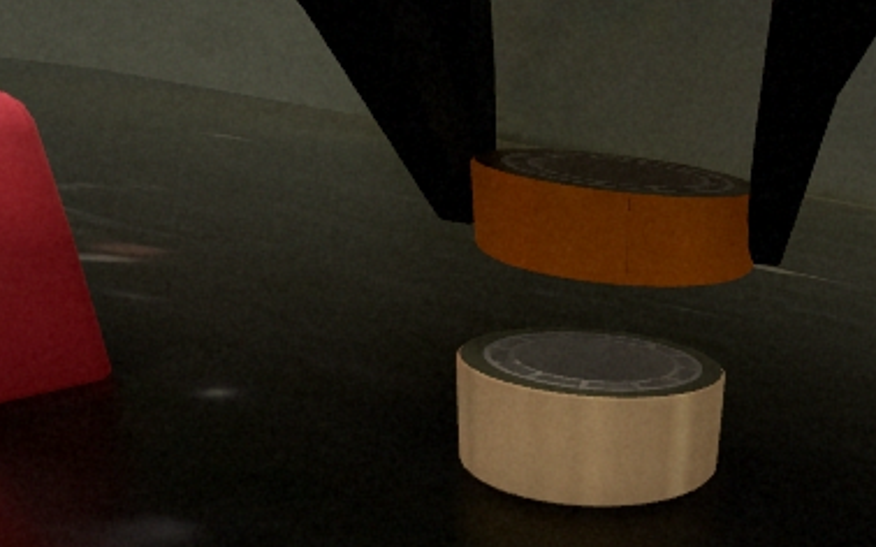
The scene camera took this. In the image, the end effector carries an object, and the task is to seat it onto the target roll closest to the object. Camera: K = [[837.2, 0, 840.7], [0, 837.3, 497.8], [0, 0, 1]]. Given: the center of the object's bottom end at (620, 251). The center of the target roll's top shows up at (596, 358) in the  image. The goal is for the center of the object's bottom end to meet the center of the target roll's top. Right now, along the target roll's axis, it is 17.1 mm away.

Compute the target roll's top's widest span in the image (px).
268 px
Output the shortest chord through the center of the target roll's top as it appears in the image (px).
68 px
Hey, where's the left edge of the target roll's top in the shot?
(457, 347)
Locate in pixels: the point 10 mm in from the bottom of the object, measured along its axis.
(621, 186)
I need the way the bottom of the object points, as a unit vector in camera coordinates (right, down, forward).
[-0.14, 0.88, 0.45]
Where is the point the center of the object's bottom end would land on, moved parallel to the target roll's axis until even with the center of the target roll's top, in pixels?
(615, 356)
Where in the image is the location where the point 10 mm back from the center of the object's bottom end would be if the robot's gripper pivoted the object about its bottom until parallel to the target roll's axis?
(623, 186)
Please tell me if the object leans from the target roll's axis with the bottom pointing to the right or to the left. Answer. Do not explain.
Right
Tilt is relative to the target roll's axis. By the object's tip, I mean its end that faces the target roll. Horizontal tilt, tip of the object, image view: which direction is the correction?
Left
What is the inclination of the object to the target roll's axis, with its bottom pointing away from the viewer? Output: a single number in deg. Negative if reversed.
+4
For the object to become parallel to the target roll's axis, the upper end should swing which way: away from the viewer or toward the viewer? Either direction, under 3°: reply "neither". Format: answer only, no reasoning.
Away
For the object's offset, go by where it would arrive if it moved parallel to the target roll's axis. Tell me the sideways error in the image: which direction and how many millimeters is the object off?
Right, 3.0 mm
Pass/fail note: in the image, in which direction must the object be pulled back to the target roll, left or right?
Left
